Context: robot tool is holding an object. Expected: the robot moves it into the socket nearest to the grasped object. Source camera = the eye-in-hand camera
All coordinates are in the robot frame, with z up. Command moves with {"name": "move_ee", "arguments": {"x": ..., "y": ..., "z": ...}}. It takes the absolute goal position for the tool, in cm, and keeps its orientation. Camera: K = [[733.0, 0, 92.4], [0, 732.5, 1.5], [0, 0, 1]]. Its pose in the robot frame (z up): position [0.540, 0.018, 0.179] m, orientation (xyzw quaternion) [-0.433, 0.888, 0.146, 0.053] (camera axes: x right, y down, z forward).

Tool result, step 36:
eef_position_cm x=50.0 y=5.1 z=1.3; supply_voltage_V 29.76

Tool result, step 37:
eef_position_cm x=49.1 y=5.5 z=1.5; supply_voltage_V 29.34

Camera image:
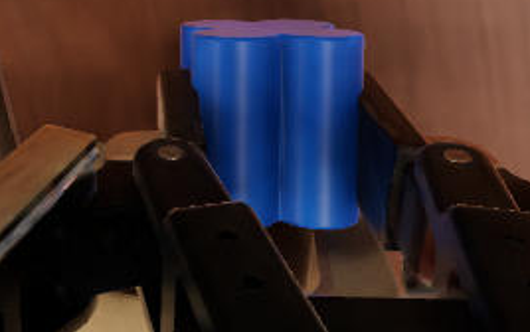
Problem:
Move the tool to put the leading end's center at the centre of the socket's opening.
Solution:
{"name": "move_ee", "arguments": {"x": 48.9, "y": 6.5, "z": 2.0}}
